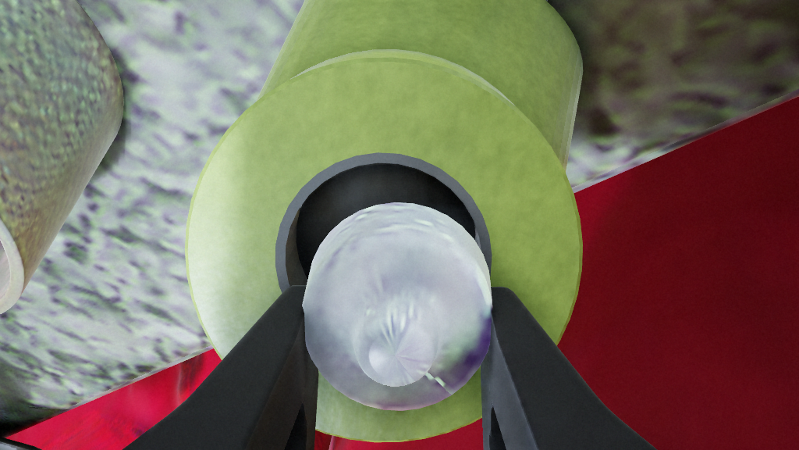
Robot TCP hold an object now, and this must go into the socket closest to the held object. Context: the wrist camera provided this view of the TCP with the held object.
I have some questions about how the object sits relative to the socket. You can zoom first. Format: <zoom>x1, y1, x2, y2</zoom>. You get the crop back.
<zoom>190, 90, 550, 450</zoom>
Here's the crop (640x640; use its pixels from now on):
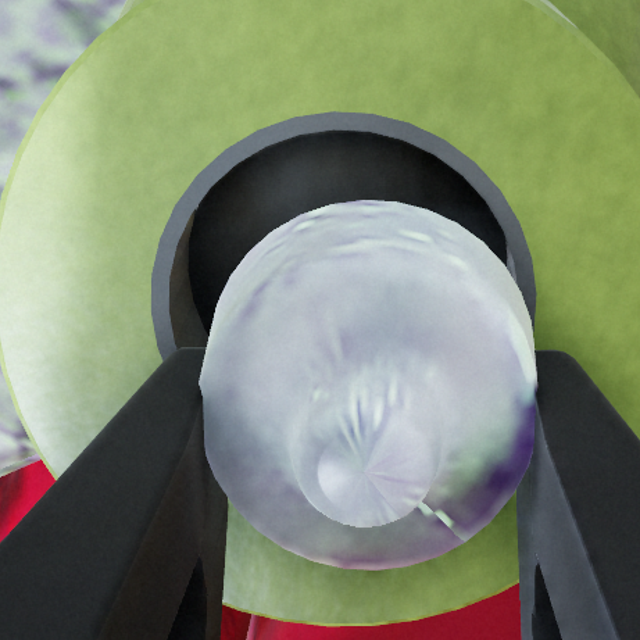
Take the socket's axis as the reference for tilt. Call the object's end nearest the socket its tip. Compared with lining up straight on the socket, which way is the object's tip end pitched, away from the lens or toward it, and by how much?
Toward the lens, 3°
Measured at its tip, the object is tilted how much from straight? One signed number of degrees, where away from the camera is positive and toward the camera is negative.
-3°
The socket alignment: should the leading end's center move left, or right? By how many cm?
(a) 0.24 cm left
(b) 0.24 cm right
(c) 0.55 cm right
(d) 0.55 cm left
a
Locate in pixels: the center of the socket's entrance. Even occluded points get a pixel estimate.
(343, 302)
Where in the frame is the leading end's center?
(372, 350)
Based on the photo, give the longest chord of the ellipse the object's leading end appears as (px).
322
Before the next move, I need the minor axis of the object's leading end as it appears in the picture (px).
301
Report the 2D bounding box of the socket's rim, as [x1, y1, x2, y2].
[168, 129, 518, 467]
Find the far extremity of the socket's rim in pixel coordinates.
(331, 467)
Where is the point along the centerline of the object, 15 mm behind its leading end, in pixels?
(366, 432)
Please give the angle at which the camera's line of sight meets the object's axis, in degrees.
20
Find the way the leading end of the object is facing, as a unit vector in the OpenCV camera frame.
[0.02, -0.28, 0.96]
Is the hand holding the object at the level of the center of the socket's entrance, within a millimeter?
No
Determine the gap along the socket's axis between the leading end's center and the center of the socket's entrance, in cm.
1.23
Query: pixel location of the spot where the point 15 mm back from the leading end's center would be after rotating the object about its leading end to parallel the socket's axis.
(369, 420)
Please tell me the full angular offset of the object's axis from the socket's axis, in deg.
3
